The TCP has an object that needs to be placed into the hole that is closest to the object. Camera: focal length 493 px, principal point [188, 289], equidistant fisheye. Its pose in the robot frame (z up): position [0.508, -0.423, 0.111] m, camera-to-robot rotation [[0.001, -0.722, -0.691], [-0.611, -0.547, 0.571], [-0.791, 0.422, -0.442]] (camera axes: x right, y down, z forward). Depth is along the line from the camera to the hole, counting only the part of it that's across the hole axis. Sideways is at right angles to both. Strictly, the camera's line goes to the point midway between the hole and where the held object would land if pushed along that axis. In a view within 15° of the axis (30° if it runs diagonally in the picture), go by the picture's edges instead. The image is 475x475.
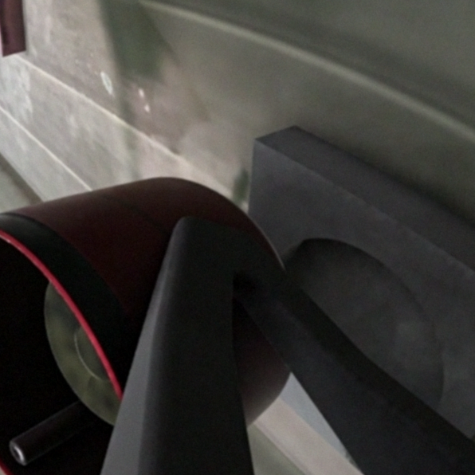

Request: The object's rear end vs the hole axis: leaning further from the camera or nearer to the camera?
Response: Nearer
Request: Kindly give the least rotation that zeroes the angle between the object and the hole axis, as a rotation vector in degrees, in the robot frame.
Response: [-13, -17, 0]
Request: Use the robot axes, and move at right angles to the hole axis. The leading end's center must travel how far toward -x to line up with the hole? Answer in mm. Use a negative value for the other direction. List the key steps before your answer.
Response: Move toward the bottom of the picture ≈ 33.1 mm, along [-0.49, -0.87, 0.00]
Move further from the camera ≈ 4.6 mm, along [-0.87, 0.49, 0.00]
x: 33.1 × -0.49 + 4.6 × -0.87 = -20.2 mm
Answer: 20.2
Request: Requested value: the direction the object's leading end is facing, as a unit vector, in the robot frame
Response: [-0.29, 0.21, -0.93]
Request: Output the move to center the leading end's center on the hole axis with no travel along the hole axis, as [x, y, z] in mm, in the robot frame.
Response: [-20.3, -26.5, 0.0]
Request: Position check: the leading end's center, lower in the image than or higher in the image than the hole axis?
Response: Higher
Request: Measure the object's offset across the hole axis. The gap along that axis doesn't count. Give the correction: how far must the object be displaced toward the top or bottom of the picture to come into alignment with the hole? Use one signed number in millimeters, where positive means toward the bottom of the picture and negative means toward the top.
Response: +33.1 mm
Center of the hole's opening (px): [345, 344]
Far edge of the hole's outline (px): [291, 369]
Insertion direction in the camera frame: [0.79, -0.42, 0.44]
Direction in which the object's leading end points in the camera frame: [0.61, -0.30, 0.74]
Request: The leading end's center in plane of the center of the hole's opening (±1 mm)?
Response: No
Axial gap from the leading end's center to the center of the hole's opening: 40.8 mm
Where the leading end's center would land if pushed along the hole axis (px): [292, 245]
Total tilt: 21°
